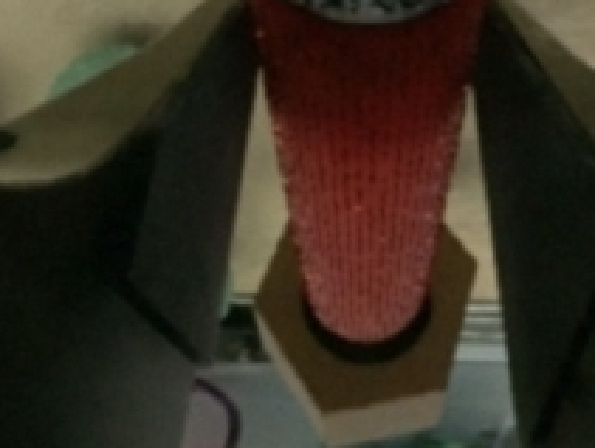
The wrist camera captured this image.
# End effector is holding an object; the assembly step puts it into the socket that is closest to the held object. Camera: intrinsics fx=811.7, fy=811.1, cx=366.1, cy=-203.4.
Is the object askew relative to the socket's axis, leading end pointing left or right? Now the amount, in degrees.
0°

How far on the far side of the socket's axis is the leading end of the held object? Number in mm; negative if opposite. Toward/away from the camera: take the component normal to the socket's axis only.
-3.0

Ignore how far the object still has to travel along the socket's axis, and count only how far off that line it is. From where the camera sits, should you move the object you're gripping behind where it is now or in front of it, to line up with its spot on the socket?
Behind

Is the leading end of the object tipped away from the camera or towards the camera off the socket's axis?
away
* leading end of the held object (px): [365, 269]
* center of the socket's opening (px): [367, 282]
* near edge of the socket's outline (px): [367, 364]
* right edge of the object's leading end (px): [427, 269]
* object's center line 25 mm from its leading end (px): [366, 244]
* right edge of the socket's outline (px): [435, 282]
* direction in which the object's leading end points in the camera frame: [0.00, 0.70, 0.71]
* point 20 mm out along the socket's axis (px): [367, 262]
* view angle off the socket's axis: 16°

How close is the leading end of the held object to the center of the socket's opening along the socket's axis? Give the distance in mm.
Hard to tell from this far: probably 15 to 47 mm. A closer look would settle it.
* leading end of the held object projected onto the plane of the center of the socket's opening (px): [366, 293]
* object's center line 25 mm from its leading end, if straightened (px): [365, 239]
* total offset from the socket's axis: 3.0 mm
